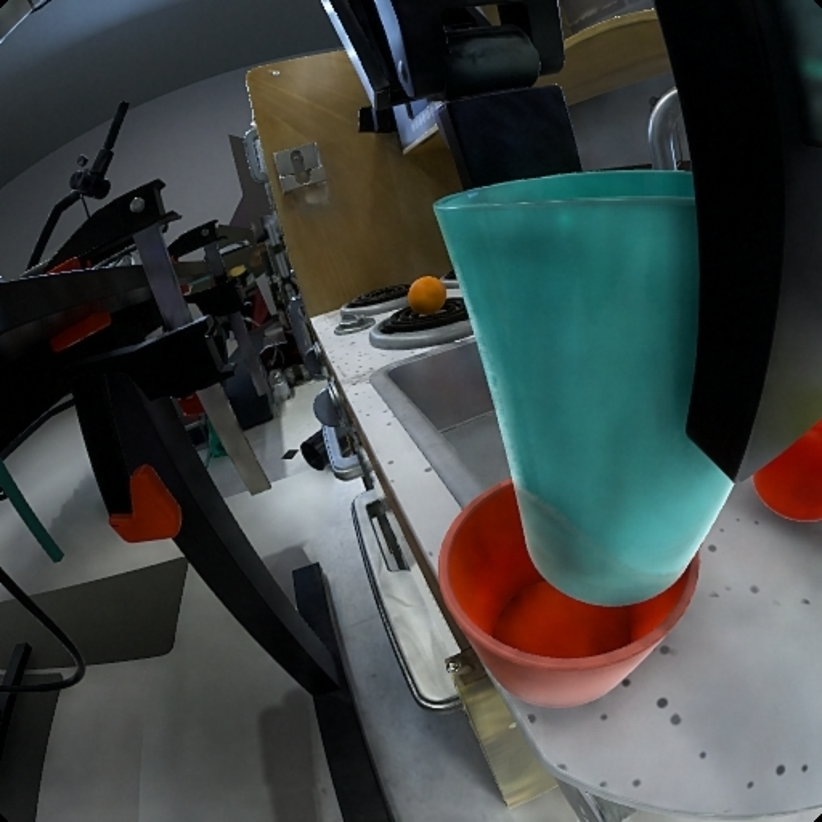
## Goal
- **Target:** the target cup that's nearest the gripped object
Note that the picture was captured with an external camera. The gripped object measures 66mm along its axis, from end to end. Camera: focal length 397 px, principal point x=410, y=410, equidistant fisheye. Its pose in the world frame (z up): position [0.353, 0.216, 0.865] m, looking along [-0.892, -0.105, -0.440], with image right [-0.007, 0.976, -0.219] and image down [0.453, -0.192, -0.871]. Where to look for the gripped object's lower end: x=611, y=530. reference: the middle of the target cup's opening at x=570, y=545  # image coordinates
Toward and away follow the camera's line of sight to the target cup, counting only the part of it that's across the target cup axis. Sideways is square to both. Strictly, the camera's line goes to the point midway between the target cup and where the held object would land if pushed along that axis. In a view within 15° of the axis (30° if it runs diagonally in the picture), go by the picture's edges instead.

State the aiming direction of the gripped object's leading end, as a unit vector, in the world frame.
[-0.11, 0.02, -0.99]
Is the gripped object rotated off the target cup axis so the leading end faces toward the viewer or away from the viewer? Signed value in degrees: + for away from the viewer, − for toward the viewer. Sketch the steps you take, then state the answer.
Leading end at x=611, y=530
50 mm back along its center line: x=630, y=293
If it were straight, that would be at x=619, y=283
The difference has a component of 8.9 px toward the viewer
At about 1.64 px/mm, that's 8.9 / 1.64 = 5.4 mm
Its rear end leans asin(5.4 / 50) = 6° that way, so its leading end points away from the viewer
Answer: 6
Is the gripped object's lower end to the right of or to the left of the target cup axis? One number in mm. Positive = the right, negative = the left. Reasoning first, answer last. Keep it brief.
Leading end at x=611, y=530, target cup at x=570, y=545
Gap along the axis ≈ 3.8 mm
Pushed straight in, it lands at x=609, y=542
Its miss has a component of 38.7 px to the right
Scale that way ≈ 4.49 px/mm
Offset = 38.7 / 4.49 = 8.6 mm
Answer: 8.6
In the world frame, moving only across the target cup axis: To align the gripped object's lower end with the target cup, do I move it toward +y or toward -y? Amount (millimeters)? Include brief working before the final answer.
Move to the right ≈ -8.6 mm, along [0.40, 0.92, 0.00]
Move away from the viewer ≈ -1.5 mm, along [-0.92, 0.40, 0.00]
y: -8.6 × 0.92 + -1.5 × 0.4 = -8.5 mm
Answer: -y, 8.5 mm
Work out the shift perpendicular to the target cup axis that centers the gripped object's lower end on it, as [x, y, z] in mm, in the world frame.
[-2.0, -8.5, 0.0]
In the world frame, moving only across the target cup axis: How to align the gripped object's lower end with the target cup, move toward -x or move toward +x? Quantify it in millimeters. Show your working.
Move to the right ≈ -8.6 mm, along [0.40, 0.92, 0.00]
Move away from the viewer ≈ -1.5 mm, along [-0.92, 0.40, 0.00]
x: -8.6 × 0.4 + -1.5 × -0.92 = -2.1 mm
Answer: -x, 2.1 mm
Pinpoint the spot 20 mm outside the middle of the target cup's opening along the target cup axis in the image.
x=572, y=473
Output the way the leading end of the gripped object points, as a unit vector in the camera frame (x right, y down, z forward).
[0.24, 0.81, 0.53]
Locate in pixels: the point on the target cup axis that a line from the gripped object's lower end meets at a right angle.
x=570, y=533
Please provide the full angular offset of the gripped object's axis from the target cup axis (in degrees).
6°
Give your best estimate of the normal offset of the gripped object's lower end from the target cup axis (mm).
8.7 mm
